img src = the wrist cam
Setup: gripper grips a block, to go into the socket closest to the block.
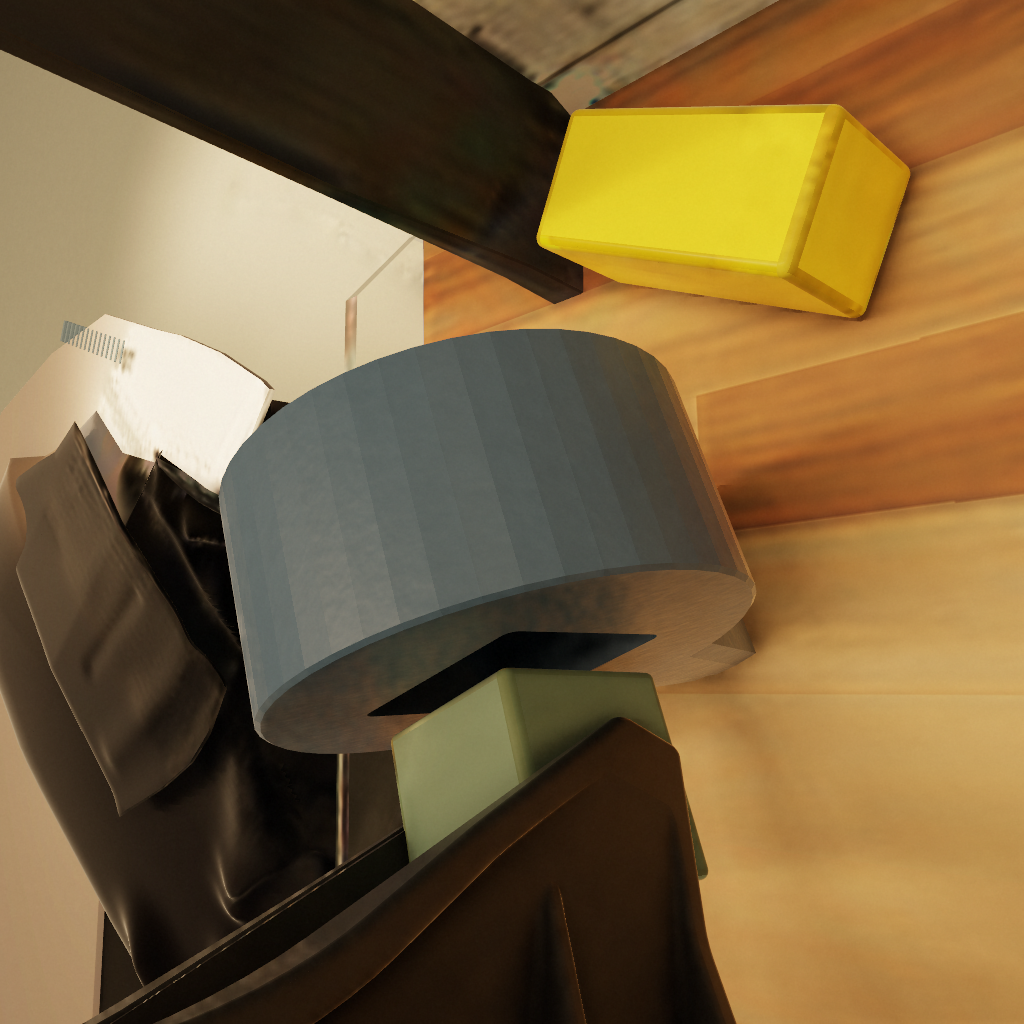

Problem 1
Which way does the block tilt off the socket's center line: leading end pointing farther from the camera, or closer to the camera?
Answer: farther
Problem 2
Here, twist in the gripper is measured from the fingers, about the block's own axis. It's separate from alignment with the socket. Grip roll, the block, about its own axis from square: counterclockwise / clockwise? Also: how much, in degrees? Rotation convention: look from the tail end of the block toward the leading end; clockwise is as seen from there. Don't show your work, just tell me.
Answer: counterclockwise, 4 degrees
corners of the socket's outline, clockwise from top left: (361, 717), (509, 631), (662, 634), (516, 708)
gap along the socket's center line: 3.9 mm
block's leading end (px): (519, 703)
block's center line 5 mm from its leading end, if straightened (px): (528, 736)
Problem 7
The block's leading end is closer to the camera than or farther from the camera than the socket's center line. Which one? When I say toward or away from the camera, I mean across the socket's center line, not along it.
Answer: farther
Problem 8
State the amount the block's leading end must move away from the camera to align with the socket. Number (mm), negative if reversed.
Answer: -1.8
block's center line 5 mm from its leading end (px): (526, 736)
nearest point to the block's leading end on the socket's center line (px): (520, 700)
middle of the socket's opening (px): (513, 675)
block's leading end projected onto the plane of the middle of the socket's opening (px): (512, 678)
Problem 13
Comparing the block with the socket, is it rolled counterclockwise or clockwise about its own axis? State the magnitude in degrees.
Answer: counterclockwise, 5 degrees
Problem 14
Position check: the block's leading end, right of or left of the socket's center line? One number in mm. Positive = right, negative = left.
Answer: -0.2
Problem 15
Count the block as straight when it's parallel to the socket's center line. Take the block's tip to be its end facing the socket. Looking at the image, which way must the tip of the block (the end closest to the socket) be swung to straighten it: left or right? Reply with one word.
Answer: left
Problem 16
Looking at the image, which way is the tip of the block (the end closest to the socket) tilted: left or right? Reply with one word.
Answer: right
